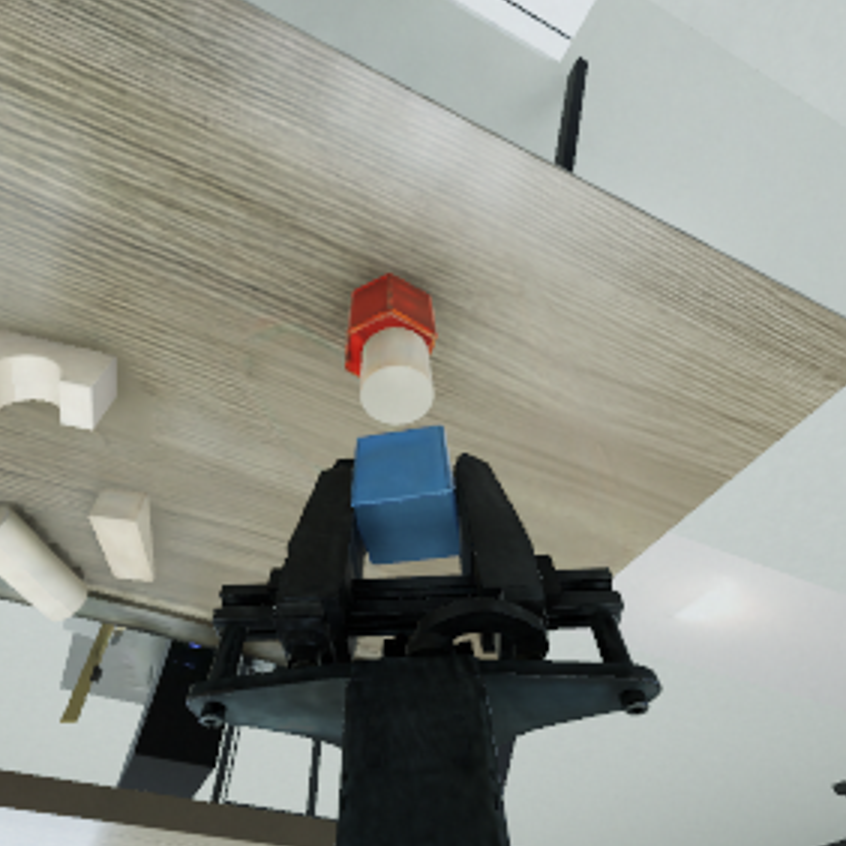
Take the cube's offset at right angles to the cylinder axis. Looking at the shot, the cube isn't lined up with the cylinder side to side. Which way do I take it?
Left

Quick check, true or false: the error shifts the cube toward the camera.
False

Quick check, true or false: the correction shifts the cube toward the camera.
True
